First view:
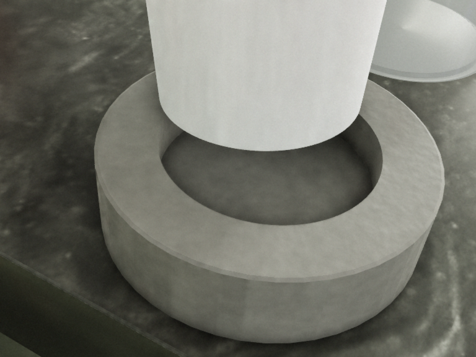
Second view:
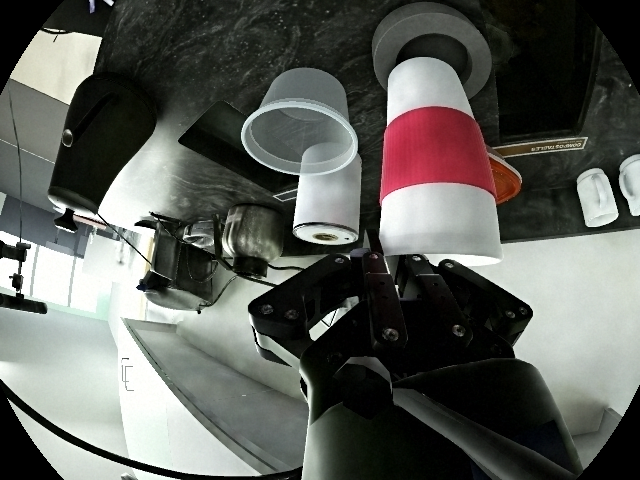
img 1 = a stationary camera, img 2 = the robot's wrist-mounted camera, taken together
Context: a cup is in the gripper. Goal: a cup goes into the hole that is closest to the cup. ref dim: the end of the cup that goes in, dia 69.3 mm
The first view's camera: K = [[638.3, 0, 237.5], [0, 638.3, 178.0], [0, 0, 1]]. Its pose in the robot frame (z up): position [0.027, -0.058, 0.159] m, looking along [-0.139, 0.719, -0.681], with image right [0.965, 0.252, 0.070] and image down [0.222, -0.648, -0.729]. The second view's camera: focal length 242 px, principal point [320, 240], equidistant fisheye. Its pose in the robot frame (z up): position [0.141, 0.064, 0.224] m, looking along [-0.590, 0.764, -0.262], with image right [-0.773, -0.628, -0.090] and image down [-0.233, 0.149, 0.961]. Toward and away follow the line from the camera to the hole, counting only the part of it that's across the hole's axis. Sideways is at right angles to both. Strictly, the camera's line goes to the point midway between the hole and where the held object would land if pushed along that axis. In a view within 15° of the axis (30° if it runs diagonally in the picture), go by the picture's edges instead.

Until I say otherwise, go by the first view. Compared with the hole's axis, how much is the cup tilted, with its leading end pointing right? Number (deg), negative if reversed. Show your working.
Leading end at [259, 95]
20 mm back along its center line: [262, 40]
If it were straight, that would be at [265, 43]
The difference has a component of 3.5 px left
At about 3.15 px/mm, that's 3.5 / 3.15 = 1.1 mm
Its tail end leans asin(1.1 / 20) = 3° that way, so its leading end points right
=> 3
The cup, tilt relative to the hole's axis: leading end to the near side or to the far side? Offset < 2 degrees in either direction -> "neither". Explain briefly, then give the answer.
If it were straight, the cup would be seen about 55° from end-on
It's seen about 60° from end-on
Its tail end leans 60 - 55 = 5° to the far side, so its leading end points to the near side
=> near side
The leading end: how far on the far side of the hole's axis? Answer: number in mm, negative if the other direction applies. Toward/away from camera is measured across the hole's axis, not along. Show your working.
The first view: leading end at [259, 95], hole at [270, 142]
The second view: leading end at [423, 83], hole at [434, 67]
Let g be the gap along the axis, d the offset away from the first view's camera, and s the offset to the right in the first view
s ≈ -5.4 mm
In the first view it looks 15.4 mm out along the axis: 0.77 g + 0.63 d + 0.01 s = 15.4
In the second view it looks -16.0 mm across the axis (right is positive): -0.92 d - 0.39 s = -16.0
Solving: g = 4.0 mm, d = 19.7 mm
=> 19.7
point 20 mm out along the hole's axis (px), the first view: [277, 91]
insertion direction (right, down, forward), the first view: [-0.07, 0.73, 0.68]
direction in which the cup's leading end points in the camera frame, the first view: [-0.02, 0.79, 0.61]
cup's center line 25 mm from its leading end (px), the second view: [427, 102]
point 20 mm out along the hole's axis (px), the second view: [439, 79]
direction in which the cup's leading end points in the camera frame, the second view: [0.09, -0.98, 0.16]
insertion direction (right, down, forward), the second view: [0.09, -0.96, 0.26]
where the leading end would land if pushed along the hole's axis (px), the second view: [423, 81]
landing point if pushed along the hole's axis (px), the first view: [258, 104]
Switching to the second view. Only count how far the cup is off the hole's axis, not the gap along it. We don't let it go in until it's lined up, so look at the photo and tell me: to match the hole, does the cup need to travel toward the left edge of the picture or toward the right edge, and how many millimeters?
Toward the right edge, 15.3 mm
